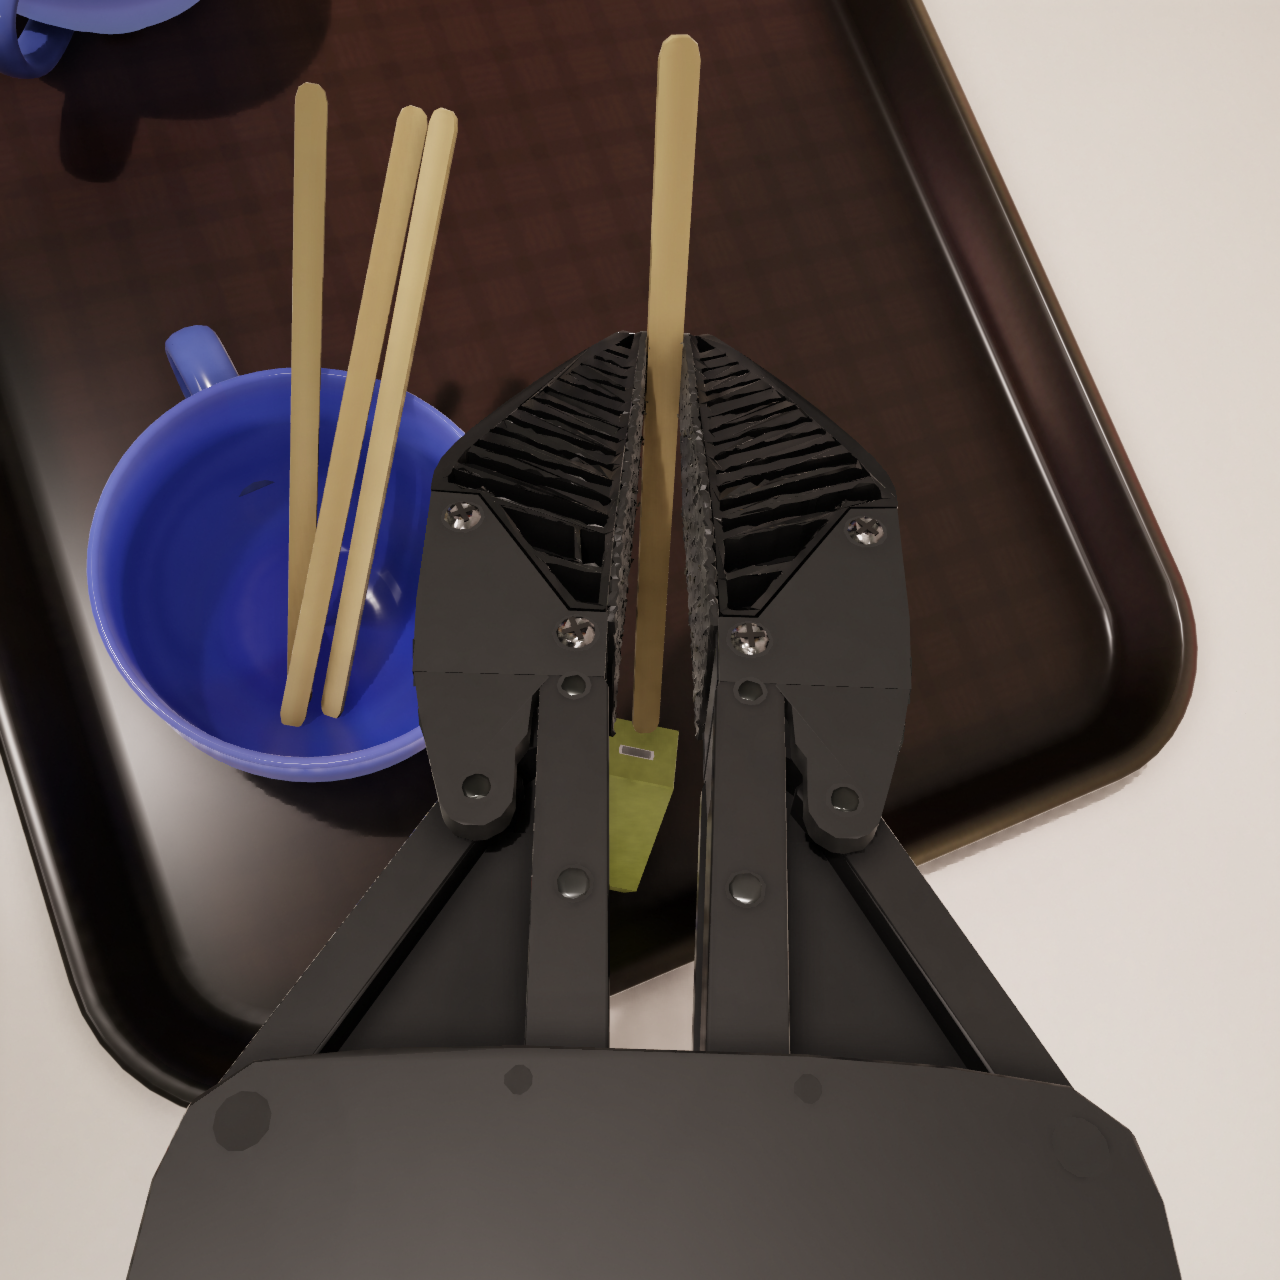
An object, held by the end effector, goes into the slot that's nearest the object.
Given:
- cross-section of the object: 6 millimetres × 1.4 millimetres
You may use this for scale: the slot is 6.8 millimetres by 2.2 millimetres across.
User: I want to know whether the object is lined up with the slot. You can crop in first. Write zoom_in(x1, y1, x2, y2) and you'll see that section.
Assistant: zoom_in(550, 650, 740, 840)
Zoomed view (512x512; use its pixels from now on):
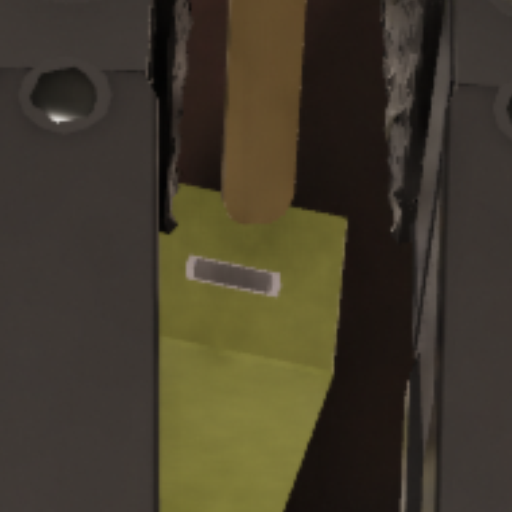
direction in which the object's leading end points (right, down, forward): [-0.03, 0.73, 0.68]
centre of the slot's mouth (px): [233, 275]
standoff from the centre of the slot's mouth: 8.1 mm
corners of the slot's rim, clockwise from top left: [194, 257], [274, 274], [272, 294], [192, 277]
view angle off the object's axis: 42 deg
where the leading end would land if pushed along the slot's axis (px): [236, 279]

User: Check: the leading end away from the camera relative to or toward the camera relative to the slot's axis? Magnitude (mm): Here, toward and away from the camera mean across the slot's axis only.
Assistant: toward, 0.3 mm

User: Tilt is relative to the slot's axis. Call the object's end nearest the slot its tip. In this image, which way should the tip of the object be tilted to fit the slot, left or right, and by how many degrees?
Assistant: Left, 10 degrees

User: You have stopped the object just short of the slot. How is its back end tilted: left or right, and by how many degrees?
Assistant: Left, 10°

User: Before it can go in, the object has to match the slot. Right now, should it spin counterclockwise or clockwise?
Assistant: clockwise

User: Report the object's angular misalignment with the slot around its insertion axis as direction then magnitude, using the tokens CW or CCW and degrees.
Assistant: CCW 14
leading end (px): [256, 218]
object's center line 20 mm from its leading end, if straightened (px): [308, 53]
